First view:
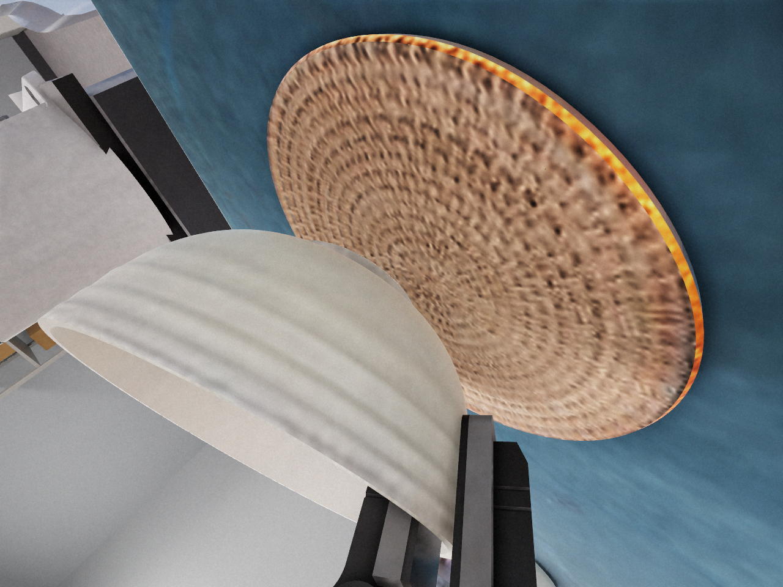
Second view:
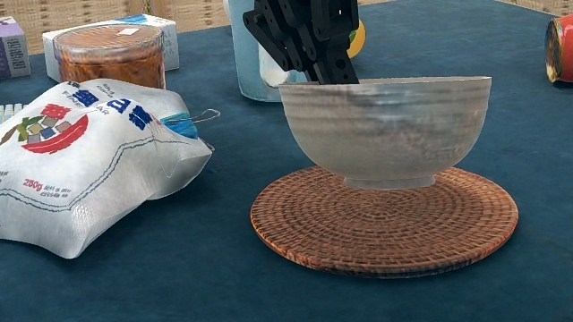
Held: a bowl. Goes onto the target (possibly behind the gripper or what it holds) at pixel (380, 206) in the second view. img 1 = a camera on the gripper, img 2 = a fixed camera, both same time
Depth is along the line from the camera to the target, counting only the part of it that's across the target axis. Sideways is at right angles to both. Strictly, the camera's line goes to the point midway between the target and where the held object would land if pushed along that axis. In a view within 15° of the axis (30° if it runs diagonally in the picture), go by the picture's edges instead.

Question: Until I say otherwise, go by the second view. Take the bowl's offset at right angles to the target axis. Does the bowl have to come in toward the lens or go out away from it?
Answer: out
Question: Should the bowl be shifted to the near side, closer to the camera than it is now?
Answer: No
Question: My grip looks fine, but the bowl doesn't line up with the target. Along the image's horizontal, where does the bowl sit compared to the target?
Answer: To the right of it.
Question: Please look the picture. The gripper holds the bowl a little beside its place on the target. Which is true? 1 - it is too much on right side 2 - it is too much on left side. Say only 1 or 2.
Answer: 1
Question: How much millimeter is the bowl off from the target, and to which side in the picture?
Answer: 5.0 mm to the right
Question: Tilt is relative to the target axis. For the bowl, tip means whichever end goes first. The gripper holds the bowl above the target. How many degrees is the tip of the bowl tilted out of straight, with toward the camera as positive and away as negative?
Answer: +15°
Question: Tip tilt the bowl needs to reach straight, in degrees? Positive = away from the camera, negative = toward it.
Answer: +15°
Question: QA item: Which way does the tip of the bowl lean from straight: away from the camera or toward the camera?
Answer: The tip leans 15° toward the camera.
